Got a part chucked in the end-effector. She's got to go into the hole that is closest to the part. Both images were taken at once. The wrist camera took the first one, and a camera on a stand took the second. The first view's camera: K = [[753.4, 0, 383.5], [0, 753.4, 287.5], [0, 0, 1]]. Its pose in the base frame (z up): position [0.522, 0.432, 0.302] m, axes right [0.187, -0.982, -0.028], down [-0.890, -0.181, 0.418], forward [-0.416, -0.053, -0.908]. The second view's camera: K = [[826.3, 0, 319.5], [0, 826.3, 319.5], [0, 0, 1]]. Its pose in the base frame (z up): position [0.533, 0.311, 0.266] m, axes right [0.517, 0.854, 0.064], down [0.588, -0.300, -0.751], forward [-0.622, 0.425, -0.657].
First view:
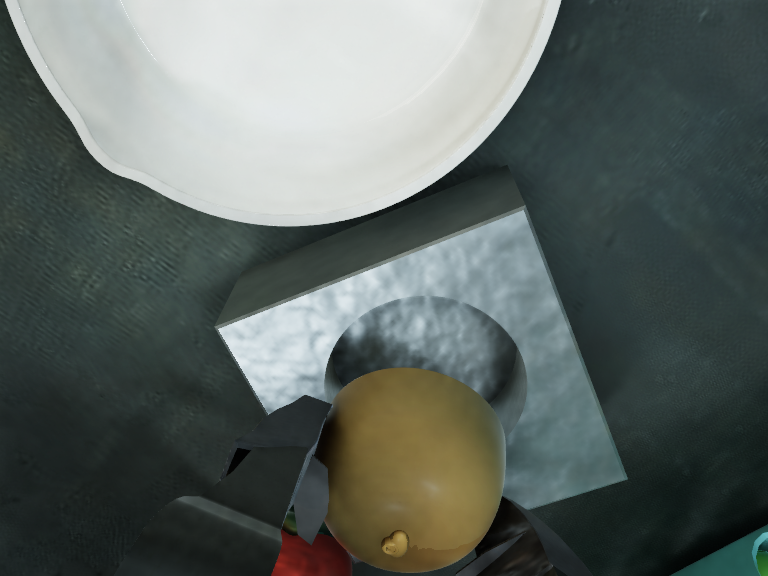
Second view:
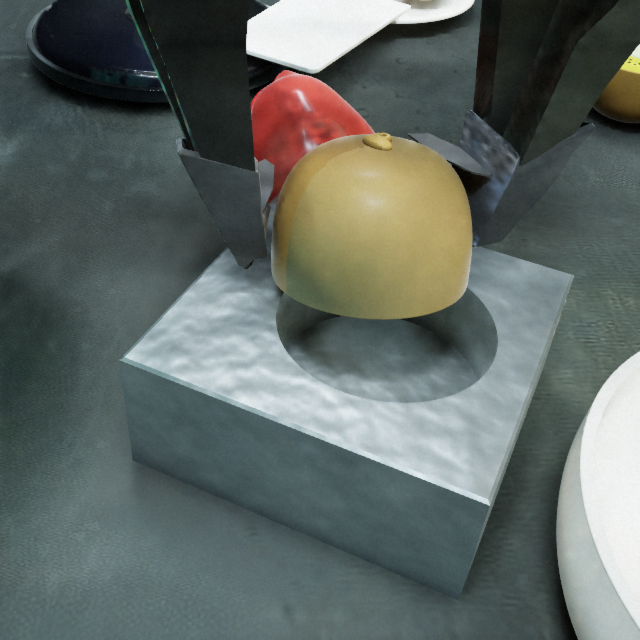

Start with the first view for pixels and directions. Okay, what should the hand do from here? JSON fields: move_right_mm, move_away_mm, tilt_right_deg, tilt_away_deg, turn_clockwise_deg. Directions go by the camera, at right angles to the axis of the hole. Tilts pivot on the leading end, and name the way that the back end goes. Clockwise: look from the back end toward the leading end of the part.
{"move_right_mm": 3.2, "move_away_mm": -9.7, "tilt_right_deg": 6, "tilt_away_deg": -10, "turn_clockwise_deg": 0}
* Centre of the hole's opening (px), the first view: [423, 389]
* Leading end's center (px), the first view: [411, 436]
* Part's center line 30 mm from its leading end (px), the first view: [397, 535]
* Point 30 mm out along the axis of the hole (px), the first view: [426, 464]
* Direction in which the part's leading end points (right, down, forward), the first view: [0.13, -0.56, 0.82]
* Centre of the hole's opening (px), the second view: [387, 321]
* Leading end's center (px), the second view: [369, 274]
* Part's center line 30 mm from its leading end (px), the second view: [378, 151]
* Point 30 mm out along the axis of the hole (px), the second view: [404, 214]
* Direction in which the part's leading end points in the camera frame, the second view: [-0.03, 0.87, 0.50]
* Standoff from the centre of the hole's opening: 6.5 mm
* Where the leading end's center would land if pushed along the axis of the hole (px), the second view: [367, 295]
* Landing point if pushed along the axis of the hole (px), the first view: [411, 421]

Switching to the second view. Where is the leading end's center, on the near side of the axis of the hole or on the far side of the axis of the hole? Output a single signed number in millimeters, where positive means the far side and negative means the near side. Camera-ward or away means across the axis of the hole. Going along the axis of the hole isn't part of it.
+8.5

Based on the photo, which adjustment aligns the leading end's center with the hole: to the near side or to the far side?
Near side
